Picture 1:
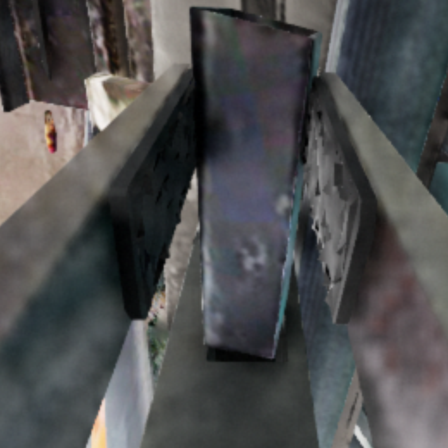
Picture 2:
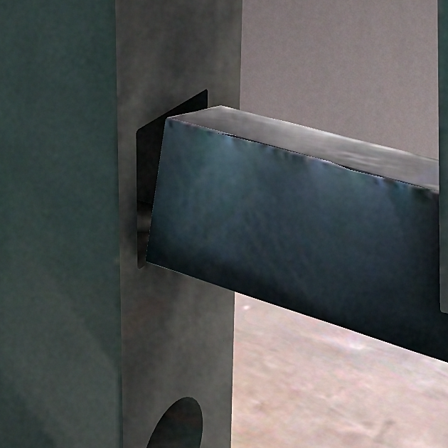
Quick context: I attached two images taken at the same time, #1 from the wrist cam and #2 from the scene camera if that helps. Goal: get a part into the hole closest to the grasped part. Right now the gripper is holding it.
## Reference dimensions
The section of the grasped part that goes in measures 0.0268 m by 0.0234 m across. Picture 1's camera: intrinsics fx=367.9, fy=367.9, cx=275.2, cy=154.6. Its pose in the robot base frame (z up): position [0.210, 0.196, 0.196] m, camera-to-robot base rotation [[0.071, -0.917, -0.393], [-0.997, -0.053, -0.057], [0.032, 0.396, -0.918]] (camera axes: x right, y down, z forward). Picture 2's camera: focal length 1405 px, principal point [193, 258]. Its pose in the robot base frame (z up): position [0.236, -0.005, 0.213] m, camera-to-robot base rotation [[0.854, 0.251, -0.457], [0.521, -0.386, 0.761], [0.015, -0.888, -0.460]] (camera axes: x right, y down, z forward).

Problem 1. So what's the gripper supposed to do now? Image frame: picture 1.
Roll the part 13.1 degrees counterclockwise, as seen from its back end. Then push it straight in.

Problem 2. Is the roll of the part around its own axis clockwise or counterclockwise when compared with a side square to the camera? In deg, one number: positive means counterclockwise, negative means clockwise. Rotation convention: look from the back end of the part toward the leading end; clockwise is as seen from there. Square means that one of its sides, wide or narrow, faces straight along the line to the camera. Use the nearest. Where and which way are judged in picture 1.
-11.9

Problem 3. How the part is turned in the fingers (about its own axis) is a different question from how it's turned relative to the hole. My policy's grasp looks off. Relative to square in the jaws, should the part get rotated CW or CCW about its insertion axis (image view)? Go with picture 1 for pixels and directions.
CCW

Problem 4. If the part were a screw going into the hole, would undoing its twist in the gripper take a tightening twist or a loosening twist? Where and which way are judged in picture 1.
It would take a loosening twist of 12.6 degrees.
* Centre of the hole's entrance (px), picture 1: [248, 323]
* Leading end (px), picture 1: [249, 319]
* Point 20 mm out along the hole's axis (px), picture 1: [251, 275]
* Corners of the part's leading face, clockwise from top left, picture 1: [229, 285], [287, 296], [273, 361], [203, 346]
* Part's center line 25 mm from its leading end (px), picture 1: [252, 256]
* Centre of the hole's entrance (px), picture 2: [173, 178]
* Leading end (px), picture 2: [181, 181]
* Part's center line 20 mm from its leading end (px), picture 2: [277, 209]
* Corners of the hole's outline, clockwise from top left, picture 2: [135, 130], [207, 88], [205, 220], [137, 270]
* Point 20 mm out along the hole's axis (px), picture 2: [268, 203]
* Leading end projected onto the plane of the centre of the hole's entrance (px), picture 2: [172, 179]
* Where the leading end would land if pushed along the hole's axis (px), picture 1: [249, 323]
